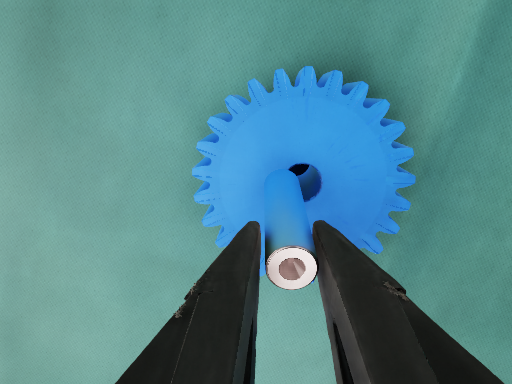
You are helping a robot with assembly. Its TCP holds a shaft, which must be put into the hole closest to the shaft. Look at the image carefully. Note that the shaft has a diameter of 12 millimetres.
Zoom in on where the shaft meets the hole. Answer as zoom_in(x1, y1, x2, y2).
zoom_in(220, 110, 350, 240)
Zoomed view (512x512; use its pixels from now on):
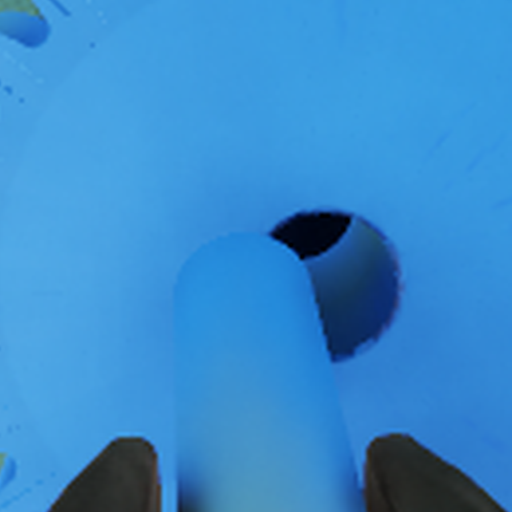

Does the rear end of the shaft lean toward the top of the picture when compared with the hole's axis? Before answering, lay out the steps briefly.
Leading end at (242, 295)
30 mm back along its center line: (263, 459)
If it were straight, that would be at (251, 396)
The difference has a component of 64.2 px toward the bottom of the picture
At about 14.04 px/mm, that's 64.2 / 14.04 = 4.6 mm
Its rear end leans asin(4.6 / 30) = 9° that way, so its leading end points toward the top of the picture
Answer: no

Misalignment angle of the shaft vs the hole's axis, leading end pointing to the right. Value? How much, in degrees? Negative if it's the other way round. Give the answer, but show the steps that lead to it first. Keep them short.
Leading end at (242, 295)
30 mm back along its center line: (263, 459)
If it were straight, that would be at (251, 396)
The difference has a component of 13.0 px to the right
At about 14.77 px/mm, that's 13.0 / 14.77 = 0.9 mm
Its rear end leans asin(0.9 / 30) = 2° that way, so its leading end points to the left
Answer: -2

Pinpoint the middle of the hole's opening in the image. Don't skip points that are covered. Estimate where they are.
(324, 286)

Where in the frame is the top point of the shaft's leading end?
(244, 230)

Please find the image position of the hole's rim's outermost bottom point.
(322, 357)

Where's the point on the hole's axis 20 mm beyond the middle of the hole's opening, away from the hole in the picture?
(342, 341)

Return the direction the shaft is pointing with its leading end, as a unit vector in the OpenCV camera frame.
[0.01, -0.39, 0.92]

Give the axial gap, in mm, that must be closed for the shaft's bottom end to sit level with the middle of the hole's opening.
Can't tell exactly from nearly end-on: about 4 to 19 mm. A look from the side would help.

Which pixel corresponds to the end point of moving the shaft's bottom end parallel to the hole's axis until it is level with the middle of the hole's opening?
(240, 273)
